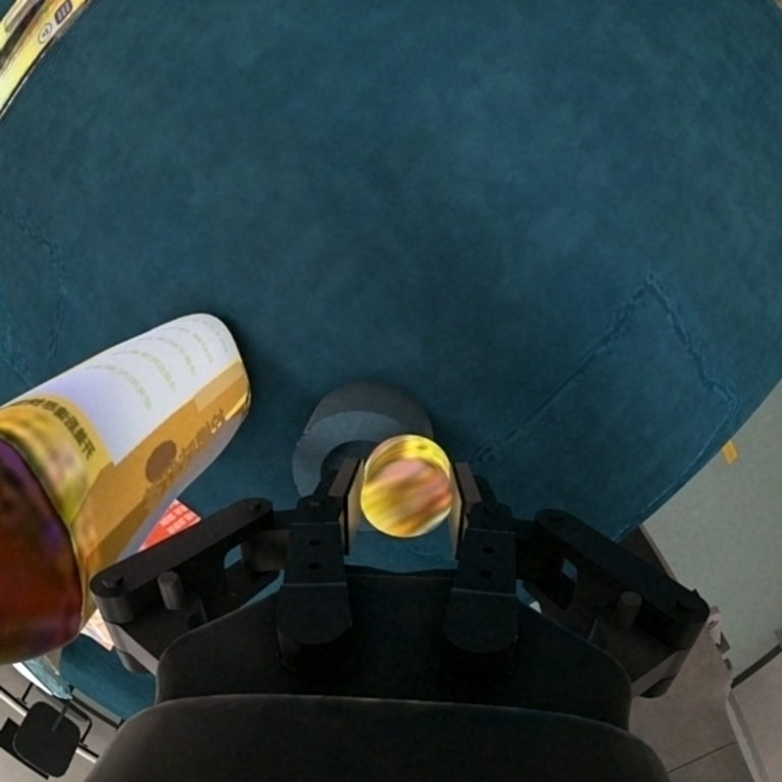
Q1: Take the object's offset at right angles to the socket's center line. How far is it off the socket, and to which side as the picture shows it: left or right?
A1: 18.8 mm to the right
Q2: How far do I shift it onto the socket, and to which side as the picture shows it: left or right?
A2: 18.8 mm to the left
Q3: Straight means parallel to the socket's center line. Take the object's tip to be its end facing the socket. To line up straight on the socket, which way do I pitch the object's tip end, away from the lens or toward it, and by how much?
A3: Toward the lens, 5°
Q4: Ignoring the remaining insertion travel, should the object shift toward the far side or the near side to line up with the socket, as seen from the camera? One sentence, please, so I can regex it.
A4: It should shift toward the far side.
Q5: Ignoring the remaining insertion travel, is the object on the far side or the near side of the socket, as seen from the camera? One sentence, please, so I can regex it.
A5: It is on the near side.
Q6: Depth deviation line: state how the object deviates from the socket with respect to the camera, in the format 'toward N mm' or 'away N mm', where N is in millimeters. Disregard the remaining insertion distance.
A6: toward 14.2 mm
